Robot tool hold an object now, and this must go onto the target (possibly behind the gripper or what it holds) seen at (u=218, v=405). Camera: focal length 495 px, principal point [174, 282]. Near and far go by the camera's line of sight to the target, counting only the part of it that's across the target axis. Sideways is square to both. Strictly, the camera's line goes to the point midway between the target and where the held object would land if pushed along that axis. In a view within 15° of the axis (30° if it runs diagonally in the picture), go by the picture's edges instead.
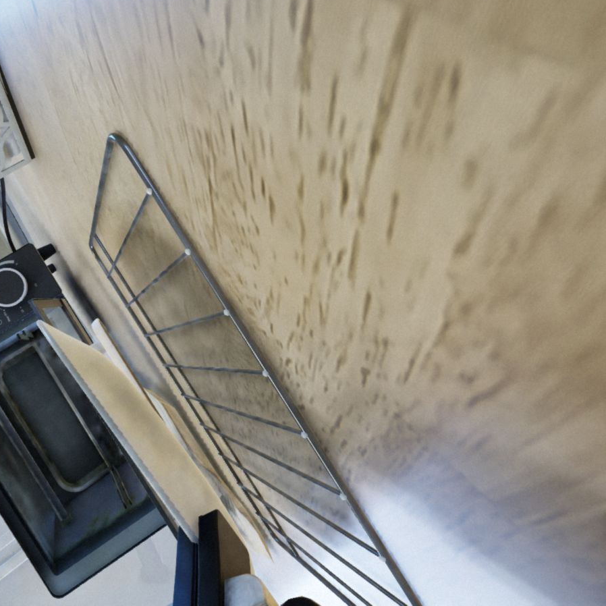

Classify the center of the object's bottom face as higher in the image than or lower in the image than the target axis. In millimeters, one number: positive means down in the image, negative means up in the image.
1.9

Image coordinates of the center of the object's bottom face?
[171, 444]

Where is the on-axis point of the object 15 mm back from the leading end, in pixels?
[146, 464]

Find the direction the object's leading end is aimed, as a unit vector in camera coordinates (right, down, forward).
[0.78, -0.57, 0.26]

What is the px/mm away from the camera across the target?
0.4

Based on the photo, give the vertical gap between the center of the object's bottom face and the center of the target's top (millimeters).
31.5 mm

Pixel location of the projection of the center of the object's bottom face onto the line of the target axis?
[168, 441]

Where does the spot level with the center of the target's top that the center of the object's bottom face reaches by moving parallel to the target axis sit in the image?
[223, 406]

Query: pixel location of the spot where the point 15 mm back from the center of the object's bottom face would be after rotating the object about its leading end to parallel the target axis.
[145, 463]
